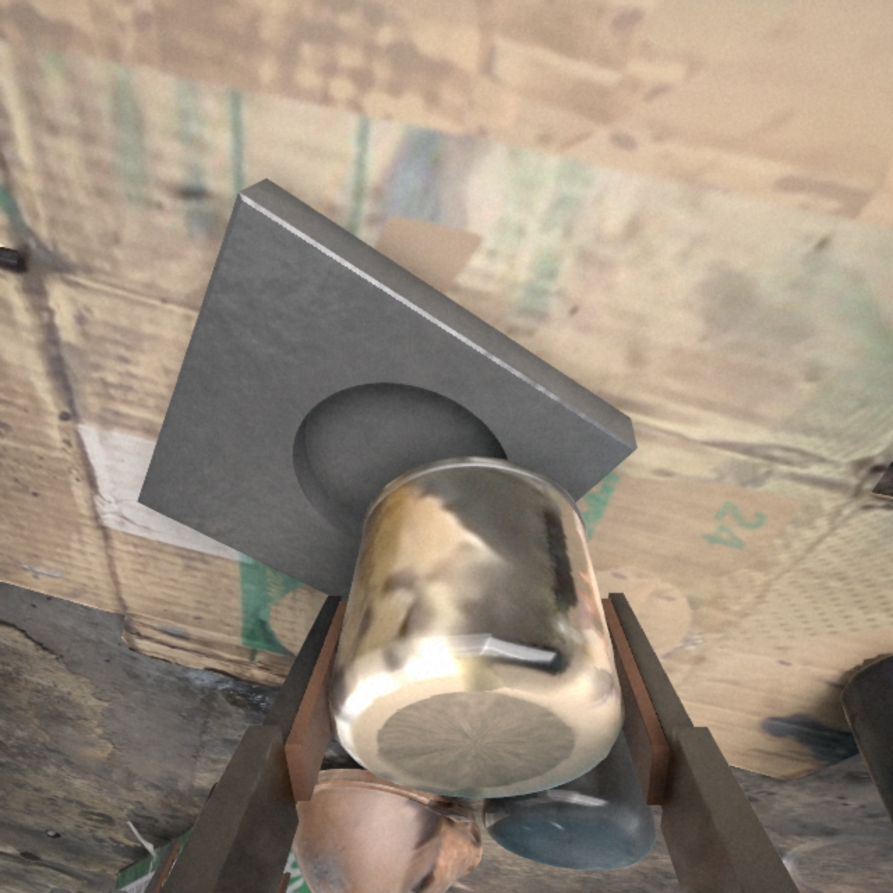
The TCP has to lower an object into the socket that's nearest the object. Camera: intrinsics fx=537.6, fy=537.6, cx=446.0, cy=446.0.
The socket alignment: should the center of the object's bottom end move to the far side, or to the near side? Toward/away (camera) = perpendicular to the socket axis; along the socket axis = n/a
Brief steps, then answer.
Leading end at (472, 540), socket at (400, 479)
Gap along the axis ≈ 16.2 mm
Pushed straight in, it lands at (477, 504)
Its miss has a component of 6.4 px to the far side
Scale that way ≈ 2.25 px/mm
Offset = 6.4 / 2.25 = 2.8 mm
So: Near side
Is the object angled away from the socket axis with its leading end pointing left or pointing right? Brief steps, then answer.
Leading end at (472, 540)
50 mm back along its center line: (474, 698)
If it were straight, that would be at (449, 698)
The difference has a component of 23.8 px right
At about 4.32 px/mm, that's 23.8 / 4.32 = 5.5 mm
Its tail end leans asin(5.5 / 50) = 6° that way, so its leading end points left
So: Left
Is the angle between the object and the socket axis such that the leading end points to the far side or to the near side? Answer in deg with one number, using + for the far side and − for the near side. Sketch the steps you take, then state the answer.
If it were straight, the object would be seen about 47° from end-on
It's seen about 46° from end-on
Its tail end leans 47 - 46 = 1° to the near side, so its leading end points to the far side
So: 1
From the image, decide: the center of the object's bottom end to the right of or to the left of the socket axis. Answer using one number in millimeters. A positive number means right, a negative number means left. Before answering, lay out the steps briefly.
Leading end at (472, 540), socket at (400, 479)
Gap along the axis ≈ 16.2 mm
Pushed straight in, it lands at (477, 504)
Its miss has a component of 80.9 px right
Scale that way ≈ 3.04 px/mm
Offset = 80.9 / 3.04 = 26.6 mm
So: 26.6
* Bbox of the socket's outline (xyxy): [293, 383, 511, 556]
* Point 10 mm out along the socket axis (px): (393, 500)
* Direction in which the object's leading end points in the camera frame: [0.03, -0.59, 0.81]
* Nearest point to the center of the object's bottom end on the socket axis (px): (389, 514)
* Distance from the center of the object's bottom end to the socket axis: 26.7 mm
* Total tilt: 7°
